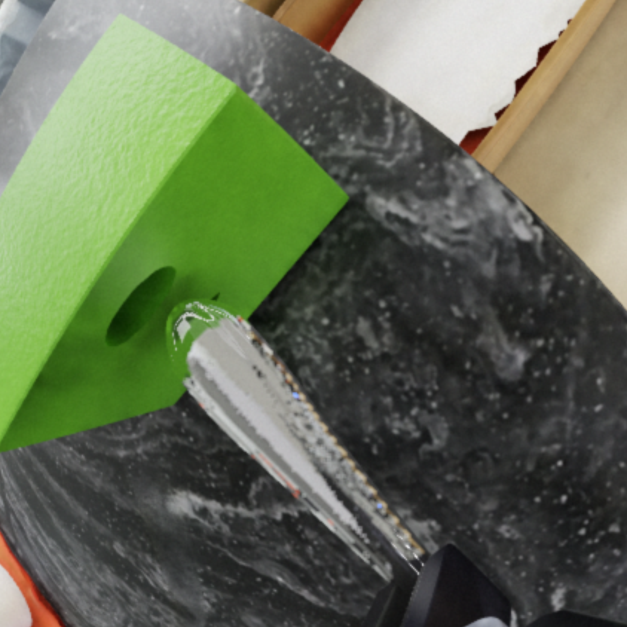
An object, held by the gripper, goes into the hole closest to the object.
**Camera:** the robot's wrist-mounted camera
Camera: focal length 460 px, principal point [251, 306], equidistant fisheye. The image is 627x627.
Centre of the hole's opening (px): [139, 308]
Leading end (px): [175, 308]
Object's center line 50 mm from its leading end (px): [324, 472]
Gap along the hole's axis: 3 mm
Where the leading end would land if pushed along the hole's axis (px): [168, 300]
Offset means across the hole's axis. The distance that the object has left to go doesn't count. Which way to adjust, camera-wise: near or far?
Near.
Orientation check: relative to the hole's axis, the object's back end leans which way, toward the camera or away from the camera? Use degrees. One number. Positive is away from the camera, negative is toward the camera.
-1
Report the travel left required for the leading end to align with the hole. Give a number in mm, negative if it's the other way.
6
